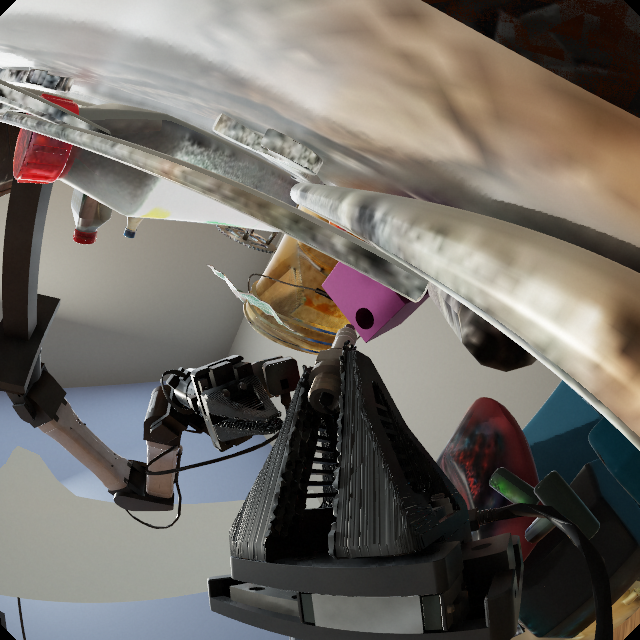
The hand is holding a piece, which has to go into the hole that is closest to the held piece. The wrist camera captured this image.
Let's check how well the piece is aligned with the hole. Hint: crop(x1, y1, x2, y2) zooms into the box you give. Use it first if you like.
crop(260, 280, 410, 430)
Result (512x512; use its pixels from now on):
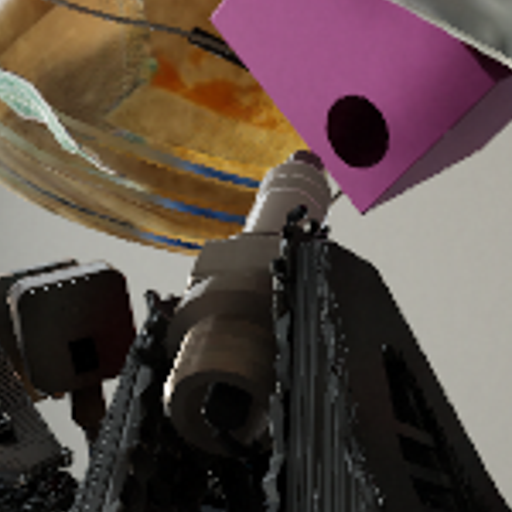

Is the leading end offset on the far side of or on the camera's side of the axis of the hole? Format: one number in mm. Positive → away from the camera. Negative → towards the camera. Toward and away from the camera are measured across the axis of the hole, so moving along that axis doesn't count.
3

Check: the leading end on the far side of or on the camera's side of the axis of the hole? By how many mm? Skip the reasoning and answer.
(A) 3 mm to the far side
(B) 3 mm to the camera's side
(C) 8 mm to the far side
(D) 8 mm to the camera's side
A

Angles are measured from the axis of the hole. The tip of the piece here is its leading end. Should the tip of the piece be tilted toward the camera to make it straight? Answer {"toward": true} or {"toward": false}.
{"toward": true}

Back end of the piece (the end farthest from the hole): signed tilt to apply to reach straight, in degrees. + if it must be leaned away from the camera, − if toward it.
21°

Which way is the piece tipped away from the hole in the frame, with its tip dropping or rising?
rising

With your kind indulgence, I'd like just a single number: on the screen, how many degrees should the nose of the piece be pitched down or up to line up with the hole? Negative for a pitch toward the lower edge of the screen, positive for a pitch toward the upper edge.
-22°
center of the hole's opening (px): (356, 132)
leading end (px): (305, 165)
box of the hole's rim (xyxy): [326, 94, 388, 168]
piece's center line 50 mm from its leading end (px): (237, 374)
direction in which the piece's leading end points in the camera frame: [0.23, -0.45, 0.86]
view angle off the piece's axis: 29°
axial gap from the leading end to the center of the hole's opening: 11 mm
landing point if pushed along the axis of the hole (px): (345, 147)
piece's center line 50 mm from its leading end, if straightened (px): (51, 275)
